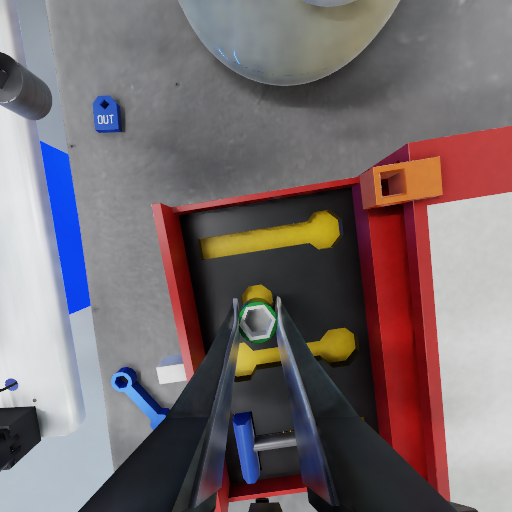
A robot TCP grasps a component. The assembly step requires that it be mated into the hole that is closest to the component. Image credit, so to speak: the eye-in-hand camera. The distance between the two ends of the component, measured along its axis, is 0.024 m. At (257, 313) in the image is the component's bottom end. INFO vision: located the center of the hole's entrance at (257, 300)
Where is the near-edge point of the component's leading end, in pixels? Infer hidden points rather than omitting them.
(257, 297)

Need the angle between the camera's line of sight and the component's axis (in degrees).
10

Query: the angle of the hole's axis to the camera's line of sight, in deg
19

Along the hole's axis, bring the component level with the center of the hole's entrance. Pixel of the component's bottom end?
(257, 305)

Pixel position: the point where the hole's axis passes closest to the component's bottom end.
(257, 308)

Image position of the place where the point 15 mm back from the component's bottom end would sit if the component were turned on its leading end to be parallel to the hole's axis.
(257, 324)

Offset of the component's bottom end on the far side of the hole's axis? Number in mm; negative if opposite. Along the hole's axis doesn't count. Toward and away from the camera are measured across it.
4

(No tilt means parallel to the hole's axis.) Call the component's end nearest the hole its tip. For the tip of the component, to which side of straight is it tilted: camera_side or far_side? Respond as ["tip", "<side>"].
["tip", "far_side"]

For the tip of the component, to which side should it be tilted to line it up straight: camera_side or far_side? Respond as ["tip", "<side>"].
["tip", "camera_side"]
